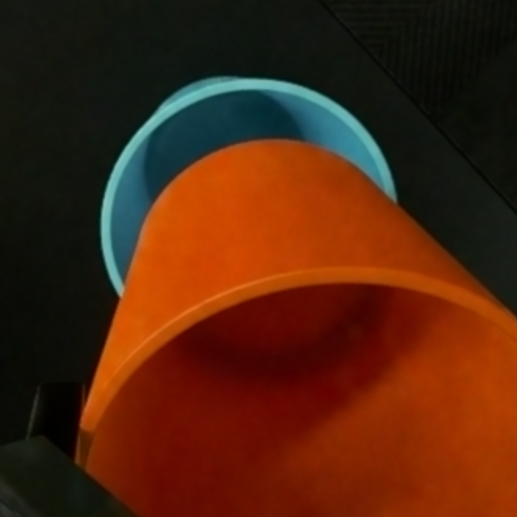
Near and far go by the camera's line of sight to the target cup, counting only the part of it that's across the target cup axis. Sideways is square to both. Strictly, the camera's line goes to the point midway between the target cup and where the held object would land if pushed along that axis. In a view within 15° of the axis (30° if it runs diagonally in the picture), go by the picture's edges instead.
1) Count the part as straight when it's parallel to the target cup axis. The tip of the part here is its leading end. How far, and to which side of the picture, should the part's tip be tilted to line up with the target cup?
3.7° to the left

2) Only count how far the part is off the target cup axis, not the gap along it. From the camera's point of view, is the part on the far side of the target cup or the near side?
The near side

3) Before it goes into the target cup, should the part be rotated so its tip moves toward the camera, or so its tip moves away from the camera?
It should be rotated so its tip moves away from the camera.
